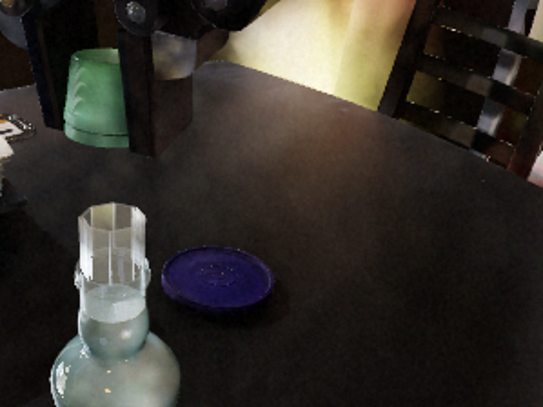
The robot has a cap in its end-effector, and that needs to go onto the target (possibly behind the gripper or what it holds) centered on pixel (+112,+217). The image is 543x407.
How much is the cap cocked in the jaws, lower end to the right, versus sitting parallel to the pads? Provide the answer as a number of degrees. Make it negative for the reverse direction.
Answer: 0
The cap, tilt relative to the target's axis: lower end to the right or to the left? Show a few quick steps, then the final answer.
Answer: Lower end at (108, 133)
20 mm back along its center line: (117, 65)
If it were straight, that would be at (111, 64)
The difference has a component of 5.9 px to the right
At about 3.75 px/mm, that's 5.9 / 3.75 = 1.6 mm
Its back end leans asin(1.6 / 20) = 5° that way, so its lower end points to the left
Answer: Left
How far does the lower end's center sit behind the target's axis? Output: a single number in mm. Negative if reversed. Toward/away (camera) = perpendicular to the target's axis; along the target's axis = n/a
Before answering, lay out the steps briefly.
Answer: Lower end at (108, 133), target at (112, 217)
Gap along the axis ≈ 27.5 mm
Pushed straight on, it lands at (107, 218)
Its miss has a component of 1.4 px toward the viewer
Scale that way ≈ 1.5 px/mm
Offset = 1.4 / 1.5 = 0.9 mm
Answer: -0.9
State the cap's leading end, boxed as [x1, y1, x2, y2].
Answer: [64, 120, 152, 148]
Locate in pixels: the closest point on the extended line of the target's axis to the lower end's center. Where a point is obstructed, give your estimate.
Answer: (113, 132)
